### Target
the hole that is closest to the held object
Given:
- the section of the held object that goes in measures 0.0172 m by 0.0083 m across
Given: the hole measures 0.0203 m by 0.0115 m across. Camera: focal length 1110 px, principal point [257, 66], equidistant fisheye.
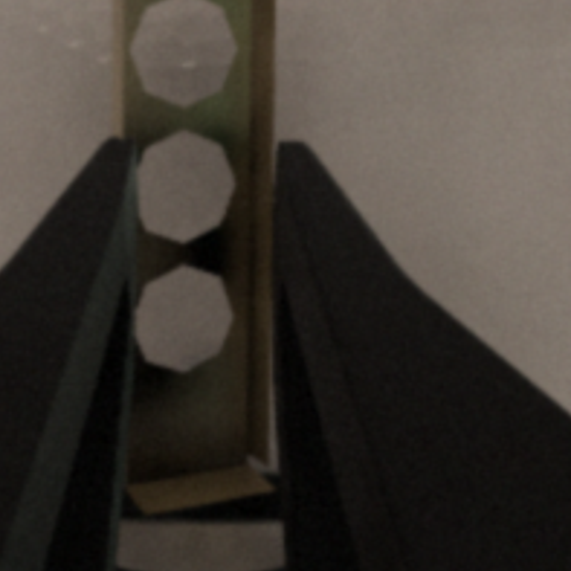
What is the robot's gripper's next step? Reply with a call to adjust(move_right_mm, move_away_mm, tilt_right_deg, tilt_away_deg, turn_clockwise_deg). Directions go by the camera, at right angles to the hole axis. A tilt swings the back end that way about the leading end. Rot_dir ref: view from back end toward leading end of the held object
adjust(0.2, -0.6, -1, 0, 24)

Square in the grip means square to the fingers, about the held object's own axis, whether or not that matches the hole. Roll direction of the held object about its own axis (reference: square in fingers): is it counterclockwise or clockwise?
counterclockwise
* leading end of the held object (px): [198, 487]
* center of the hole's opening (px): [200, 496]
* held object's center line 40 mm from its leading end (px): [202, 139]
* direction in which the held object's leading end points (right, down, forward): [-0.02, 1.00, 0.09]
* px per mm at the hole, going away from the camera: 4.0

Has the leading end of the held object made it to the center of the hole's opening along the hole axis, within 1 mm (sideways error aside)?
yes
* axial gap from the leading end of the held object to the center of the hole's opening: 0.8 mm
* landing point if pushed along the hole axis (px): [198, 493]
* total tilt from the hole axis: 1 degree
